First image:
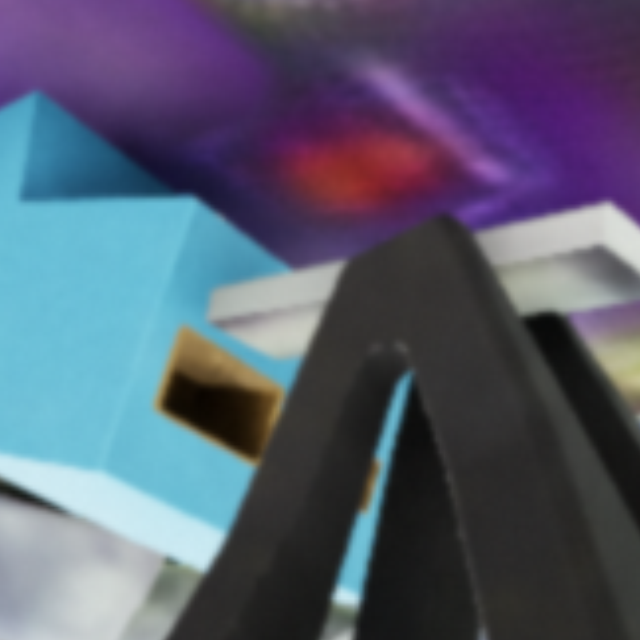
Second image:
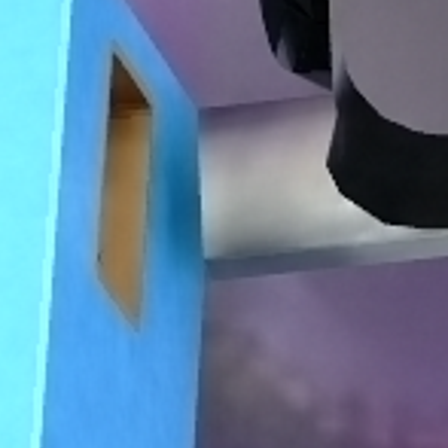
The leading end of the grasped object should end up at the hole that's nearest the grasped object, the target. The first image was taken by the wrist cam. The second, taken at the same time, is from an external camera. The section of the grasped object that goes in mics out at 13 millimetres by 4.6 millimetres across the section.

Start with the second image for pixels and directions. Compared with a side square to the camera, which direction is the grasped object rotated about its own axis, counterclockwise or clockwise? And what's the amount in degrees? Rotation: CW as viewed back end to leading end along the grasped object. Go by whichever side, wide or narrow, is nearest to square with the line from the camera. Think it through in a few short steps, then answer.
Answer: Across its leading end, its midline runs from (201, 118) to (208, 271)
Square to the camera, that would run from (196, 110) to (214, 278)
So it's rolled about 25° clockwise
Answer: 25 degrees clockwise
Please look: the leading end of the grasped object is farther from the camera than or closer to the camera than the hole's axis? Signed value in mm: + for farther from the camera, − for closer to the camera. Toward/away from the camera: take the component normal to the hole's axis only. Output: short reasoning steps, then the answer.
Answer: The second image: leading end at (205, 194), hole at (125, 185)
The first image: leading end at (247, 325), hole at (222, 398)
Let g be the gap along the axis, d the offset away from the second image's camera, and s the offset downward in the second image
s ≈ 1.2 mm
In the second image it looks 6.0 mm out along the axis: 0.95 g + 0.3 d = 6.0
In the first image it looks -9.2 mm across the axis (down is positive): -0.99 d - 0.17 s = -9.2
Solving: g = 3.4 mm, d = 9.1 mm
Answer: 9.1
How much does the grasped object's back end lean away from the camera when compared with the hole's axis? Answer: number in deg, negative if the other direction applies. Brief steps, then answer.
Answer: If it were straight, the grasped object would be seen about 73° from end-on
It's seen about 83° from end-on
Its back end leans 83 - 73 = 10° farther from the camera, so its leading end points closer to the camera
Answer: 10
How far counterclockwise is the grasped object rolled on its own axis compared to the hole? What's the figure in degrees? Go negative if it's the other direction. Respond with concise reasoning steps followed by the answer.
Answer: Across its leading end, its midline runs from (201, 118) to (208, 271)
Matched to the hole, that would run from (202, 120) to (207, 269)
So it's rolled about 3° counterclockwise
Answer: 3
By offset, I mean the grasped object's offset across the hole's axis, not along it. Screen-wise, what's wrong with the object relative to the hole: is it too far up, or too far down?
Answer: It's too far down on the screen.
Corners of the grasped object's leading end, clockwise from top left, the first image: (212, 286), (287, 327), (280, 361), (205, 322)
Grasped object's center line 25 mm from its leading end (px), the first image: (405, 295)
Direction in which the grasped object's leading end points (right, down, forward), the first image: [-0.84, 0.19, 0.50]
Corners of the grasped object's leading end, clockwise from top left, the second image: (196, 106), (206, 131), (213, 283), (203, 259)
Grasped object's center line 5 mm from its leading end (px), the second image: (269, 187)
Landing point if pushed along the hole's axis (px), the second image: (162, 198)
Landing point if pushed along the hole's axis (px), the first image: (227, 324)
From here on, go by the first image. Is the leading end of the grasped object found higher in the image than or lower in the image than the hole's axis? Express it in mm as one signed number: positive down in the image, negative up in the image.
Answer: -9.2
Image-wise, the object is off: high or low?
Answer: High
